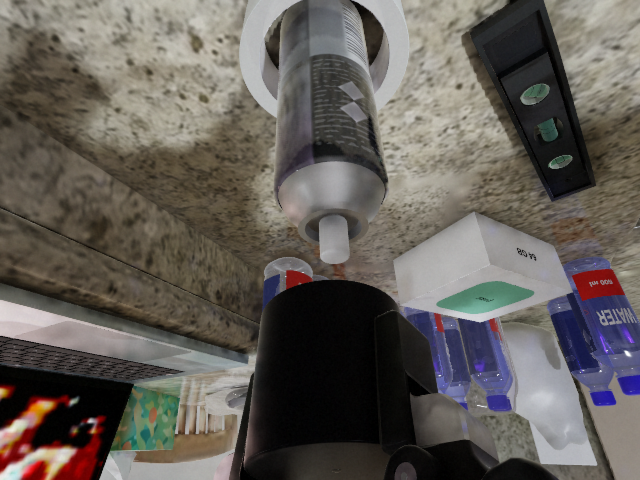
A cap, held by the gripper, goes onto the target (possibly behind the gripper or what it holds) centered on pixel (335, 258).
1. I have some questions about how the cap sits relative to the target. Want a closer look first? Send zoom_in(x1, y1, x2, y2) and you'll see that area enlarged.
zoom_in(190, 200, 450, 460)
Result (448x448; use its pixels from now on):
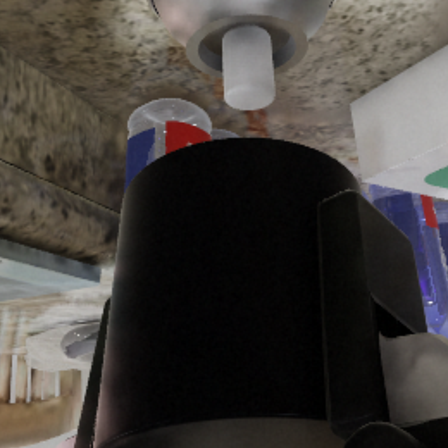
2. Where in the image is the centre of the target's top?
(250, 101)
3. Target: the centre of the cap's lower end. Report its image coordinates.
(242, 211)
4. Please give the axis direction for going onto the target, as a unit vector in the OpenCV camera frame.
[-0.03, -0.86, 0.51]
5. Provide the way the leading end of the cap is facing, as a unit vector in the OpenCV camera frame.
[-0.01, -0.70, 0.71]
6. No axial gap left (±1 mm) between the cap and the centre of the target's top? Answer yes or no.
no
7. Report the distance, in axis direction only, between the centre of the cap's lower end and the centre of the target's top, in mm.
25.5
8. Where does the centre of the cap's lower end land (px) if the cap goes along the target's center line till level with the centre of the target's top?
(237, 105)
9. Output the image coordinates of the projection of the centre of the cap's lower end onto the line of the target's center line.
(256, 207)
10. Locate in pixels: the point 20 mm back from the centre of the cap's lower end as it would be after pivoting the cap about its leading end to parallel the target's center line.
(247, 310)
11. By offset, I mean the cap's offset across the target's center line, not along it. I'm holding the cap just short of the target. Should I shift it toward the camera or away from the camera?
I should shift it toward the camera.
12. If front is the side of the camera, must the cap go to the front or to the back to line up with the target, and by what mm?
To the front, 2.1 mm.
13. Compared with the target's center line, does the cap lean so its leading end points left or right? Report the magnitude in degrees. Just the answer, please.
0°
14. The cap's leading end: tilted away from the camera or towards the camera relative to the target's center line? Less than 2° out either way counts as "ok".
away
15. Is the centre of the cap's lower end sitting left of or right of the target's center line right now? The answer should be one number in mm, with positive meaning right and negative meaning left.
-3.0
